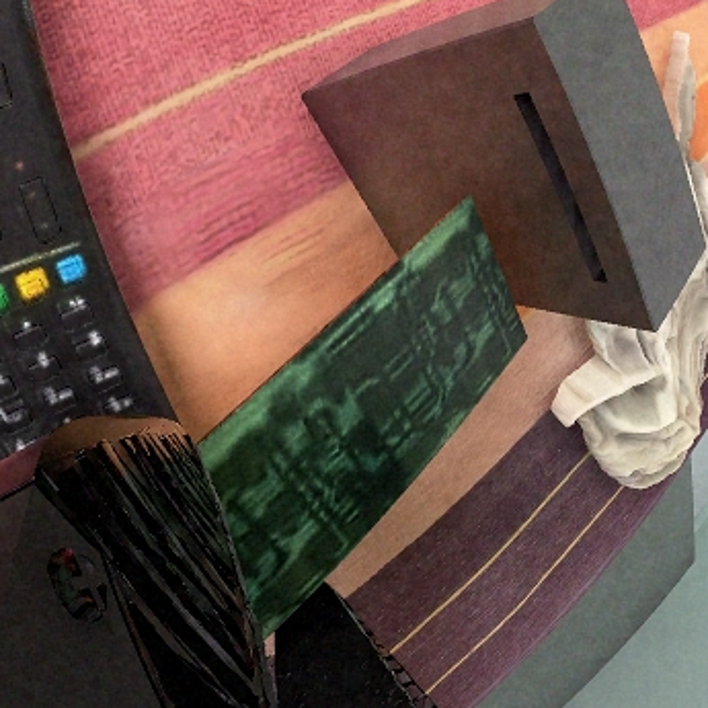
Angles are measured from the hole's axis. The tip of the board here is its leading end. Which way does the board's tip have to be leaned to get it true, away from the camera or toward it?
Toward
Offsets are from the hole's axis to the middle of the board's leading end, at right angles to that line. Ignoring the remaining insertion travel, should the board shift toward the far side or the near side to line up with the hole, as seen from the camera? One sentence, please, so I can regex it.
It should shift toward the near side.
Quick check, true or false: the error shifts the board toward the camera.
False
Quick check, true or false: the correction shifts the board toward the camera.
True
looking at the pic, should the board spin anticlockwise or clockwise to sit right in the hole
anticlockwise
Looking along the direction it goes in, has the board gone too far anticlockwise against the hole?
No
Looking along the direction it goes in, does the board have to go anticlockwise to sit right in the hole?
Yes
